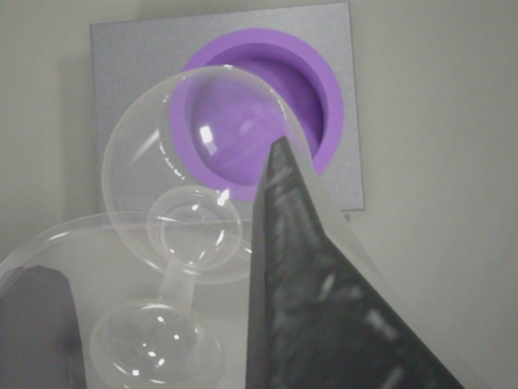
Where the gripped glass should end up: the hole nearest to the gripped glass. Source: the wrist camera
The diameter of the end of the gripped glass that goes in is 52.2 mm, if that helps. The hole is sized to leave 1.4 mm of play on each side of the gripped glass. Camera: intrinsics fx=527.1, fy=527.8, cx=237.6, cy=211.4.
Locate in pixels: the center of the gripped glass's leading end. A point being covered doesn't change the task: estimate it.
(222, 132)

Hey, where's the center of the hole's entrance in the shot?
(255, 114)

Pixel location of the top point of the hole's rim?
(255, 42)

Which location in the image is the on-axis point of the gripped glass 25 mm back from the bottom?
(215, 156)

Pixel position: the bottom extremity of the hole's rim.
(255, 186)

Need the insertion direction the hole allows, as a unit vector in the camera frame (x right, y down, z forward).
[0.06, 0.04, 1.00]

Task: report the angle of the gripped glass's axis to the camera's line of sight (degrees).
18

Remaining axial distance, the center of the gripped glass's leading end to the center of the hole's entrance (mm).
Unclear when looking along the axis: about 8 to 29 mm. A side view would help.

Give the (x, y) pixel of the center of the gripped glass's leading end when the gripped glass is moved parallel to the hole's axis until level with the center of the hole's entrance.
(225, 138)

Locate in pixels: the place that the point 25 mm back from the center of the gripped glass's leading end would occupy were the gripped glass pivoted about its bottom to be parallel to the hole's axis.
(215, 116)

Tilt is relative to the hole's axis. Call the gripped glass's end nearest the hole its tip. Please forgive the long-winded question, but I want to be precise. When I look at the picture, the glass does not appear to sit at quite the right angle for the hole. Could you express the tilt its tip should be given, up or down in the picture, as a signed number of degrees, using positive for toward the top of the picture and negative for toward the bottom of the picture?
-28°

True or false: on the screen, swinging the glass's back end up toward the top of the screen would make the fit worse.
False

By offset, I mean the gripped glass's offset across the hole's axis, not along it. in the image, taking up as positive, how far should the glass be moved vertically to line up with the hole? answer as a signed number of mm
+9 mm

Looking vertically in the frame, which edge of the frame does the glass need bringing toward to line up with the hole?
The top edge

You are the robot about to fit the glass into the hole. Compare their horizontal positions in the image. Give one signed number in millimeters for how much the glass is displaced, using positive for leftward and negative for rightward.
+11 mm

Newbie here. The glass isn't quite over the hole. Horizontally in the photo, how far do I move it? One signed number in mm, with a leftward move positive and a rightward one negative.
-11 mm
